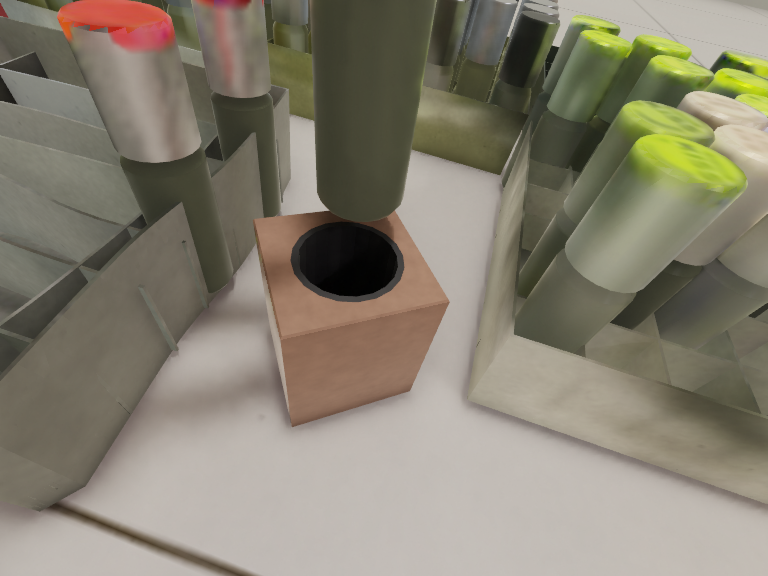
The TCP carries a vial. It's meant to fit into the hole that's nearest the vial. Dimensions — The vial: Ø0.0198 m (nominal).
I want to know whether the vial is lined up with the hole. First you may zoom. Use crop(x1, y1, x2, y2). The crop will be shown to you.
crop(110, 0, 570, 460)
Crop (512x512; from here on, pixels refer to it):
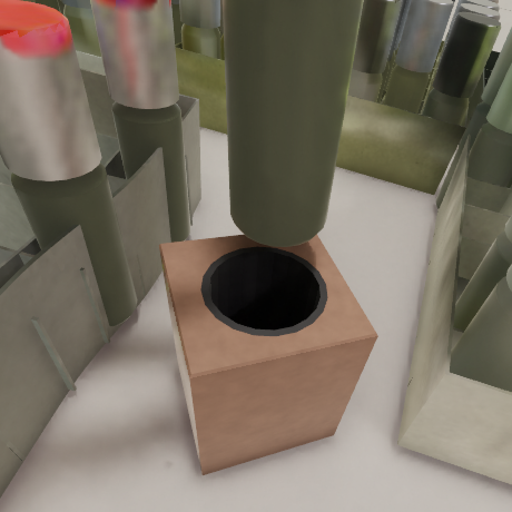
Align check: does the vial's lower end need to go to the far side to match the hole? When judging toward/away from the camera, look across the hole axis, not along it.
No
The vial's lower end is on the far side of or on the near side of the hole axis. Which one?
Far side
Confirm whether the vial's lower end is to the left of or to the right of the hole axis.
Right
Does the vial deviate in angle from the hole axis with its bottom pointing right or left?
Right
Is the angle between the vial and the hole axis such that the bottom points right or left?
Right
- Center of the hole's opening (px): [265, 287]
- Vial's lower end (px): [278, 221]
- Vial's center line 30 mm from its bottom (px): [289, 59]
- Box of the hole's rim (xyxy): [209, 251, 320, 329]
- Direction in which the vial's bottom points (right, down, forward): [-0.10, 0.66, 0.74]
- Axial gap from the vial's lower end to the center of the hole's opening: 9.2 mm
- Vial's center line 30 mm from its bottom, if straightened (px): [296, 61]
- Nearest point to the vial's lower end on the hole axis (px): [269, 253]
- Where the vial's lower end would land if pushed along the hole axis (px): [274, 254]
